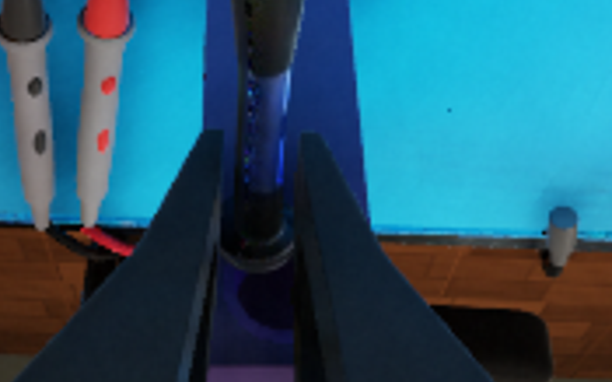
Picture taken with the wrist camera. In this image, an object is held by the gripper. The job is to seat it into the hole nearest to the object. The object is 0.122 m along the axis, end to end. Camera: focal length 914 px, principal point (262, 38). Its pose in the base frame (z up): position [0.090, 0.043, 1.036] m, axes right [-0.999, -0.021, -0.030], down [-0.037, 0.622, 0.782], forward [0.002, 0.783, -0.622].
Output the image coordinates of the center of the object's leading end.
(256, 239)
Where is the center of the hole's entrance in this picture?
(284, 280)
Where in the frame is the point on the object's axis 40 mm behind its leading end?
(263, 50)
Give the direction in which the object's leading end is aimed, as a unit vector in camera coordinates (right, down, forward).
[-0.03, 0.76, 0.65]
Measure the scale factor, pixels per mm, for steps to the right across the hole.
6.0
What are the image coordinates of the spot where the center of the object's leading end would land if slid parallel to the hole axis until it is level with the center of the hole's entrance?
(255, 270)
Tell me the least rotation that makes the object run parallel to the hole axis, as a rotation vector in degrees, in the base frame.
[-11, 0, 0]
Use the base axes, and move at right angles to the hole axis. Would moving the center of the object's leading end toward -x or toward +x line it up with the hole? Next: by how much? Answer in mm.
-x, 5.0 mm
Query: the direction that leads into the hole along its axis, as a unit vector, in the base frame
[0.00, 1.00, 0.00]
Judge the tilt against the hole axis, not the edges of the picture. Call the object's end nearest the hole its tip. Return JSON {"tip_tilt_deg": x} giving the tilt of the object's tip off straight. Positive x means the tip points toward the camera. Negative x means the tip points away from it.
{"tip_tilt_deg": 11}
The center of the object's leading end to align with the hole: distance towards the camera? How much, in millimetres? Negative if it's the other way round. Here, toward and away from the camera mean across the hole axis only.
1.5
